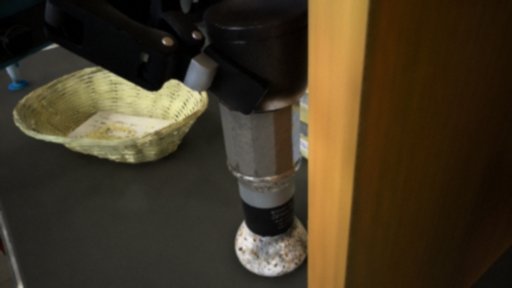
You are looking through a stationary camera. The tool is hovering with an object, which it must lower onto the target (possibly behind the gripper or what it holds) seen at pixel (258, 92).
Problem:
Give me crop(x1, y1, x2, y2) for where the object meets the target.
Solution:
crop(180, 0, 340, 160)
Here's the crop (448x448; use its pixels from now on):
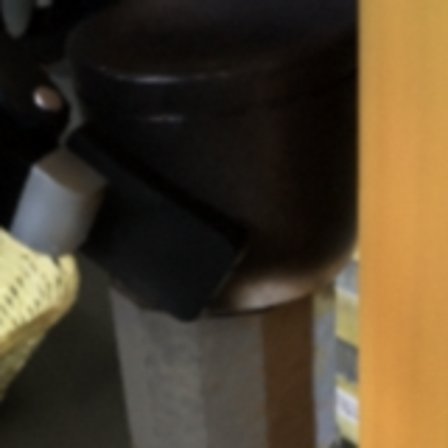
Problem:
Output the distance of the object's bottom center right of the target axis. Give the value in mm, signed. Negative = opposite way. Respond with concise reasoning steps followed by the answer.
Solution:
Bottom at (238, 252), target at (219, 259)
Gap along the axis ≈ 1.9 mm
Pushed straight on, it lands at (239, 260)
Its miss has a component of 19.5 px right
Scale that way ≈ 4.56 px/mm
Offset = 19.5 / 4.56 = 4.3 mm
Answer: 4.3
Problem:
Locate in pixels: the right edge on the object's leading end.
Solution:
(356, 241)
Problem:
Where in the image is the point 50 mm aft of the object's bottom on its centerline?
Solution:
(217, 19)
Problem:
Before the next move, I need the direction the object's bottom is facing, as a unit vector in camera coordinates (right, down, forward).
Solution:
[0.10, 0.81, 0.58]
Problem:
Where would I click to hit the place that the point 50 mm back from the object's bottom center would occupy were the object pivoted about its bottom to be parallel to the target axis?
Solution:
(223, 17)
